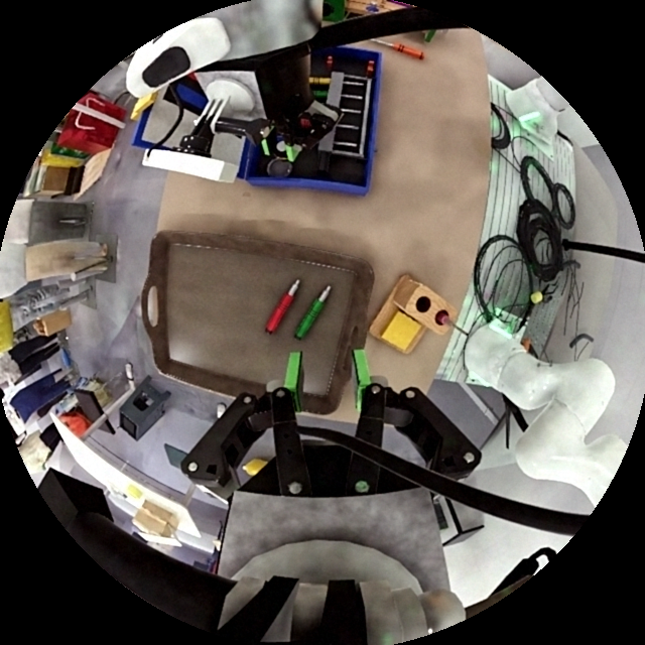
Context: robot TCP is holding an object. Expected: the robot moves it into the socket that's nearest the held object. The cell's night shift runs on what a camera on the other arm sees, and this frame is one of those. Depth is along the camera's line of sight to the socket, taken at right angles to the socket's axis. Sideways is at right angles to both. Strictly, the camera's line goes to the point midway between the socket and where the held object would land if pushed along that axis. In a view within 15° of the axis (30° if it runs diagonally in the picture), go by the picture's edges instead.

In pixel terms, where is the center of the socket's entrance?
(279, 168)
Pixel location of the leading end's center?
(286, 153)
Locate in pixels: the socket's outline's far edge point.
(275, 160)
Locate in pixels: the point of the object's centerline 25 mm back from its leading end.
(282, 145)
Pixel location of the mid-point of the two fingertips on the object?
(283, 152)
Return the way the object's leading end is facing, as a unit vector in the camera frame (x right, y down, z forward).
[0.03, -0.30, 0.95]
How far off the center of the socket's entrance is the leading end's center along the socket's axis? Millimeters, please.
Hard to tell from this far: about 11 to 50 mm. A closer look would help.
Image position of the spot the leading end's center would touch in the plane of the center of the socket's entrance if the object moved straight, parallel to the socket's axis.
(290, 163)
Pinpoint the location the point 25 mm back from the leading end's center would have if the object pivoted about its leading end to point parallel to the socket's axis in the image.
(283, 145)
